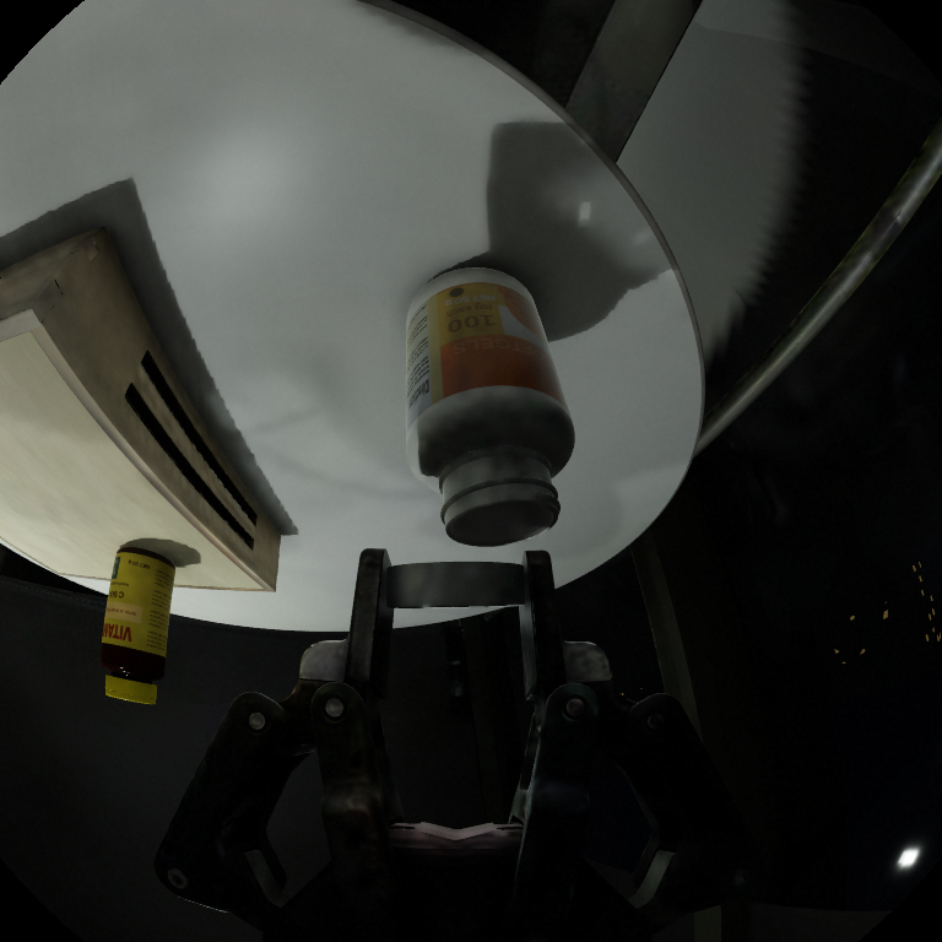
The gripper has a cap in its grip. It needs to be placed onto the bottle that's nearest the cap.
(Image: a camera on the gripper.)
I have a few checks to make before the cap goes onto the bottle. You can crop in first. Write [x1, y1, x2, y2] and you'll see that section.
[210, 340, 560, 690]
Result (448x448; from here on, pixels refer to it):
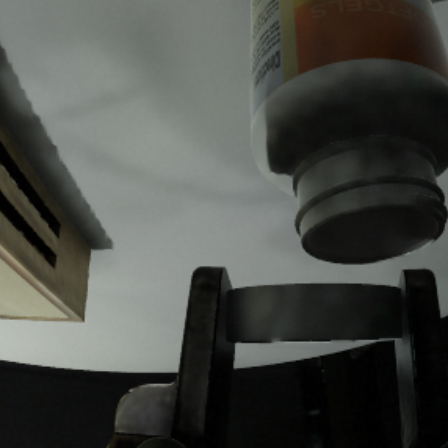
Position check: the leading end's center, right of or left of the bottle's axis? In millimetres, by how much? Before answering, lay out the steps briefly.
Leading end at (313, 293), bottle at (373, 238)
Gap along the axis ≈ 12.6 mm
Pushed straight on, it lands at (309, 243)
Its miss has a component of 64.4 px left
Scale that way ≈ 4.22 px/mm
Offset = 64.4 / 4.22 = 15.3 mm
Final answer: Left, 15.3 mm
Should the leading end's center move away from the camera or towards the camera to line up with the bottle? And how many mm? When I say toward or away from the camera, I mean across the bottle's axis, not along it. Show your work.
Leading end at (313, 293), bottle at (373, 238)
Gap along the axis ≈ 12.6 mm
Pushed straight on, it lands at (309, 243)
Its miss has a component of 2.4 px towards the camera
Scale that way ≈ 1.64 px/mm
Offset = 2.4 / 1.64 = 1.5 mm
Final answer: Away, 1.5 mm
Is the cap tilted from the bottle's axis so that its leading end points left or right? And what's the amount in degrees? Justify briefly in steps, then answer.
Leading end at (313, 293)
10 mm back along its center line: (314, 337)
If it were straight, that would be at (317, 336)
The difference has a component of 3.6 px left
At about 4.49 px/mm, that's 3.6 / 4.49 = 0.8 mm
Its rear end leans asin(0.8 / 10) = 5° that way, so its leading end points right
Final answer: Right, 5°
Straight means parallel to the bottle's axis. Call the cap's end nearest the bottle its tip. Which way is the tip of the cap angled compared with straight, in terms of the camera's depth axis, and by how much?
Toward the camera, 12°
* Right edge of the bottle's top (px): (445, 229)
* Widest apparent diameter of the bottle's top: 146 px
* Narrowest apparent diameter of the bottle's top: 57 px
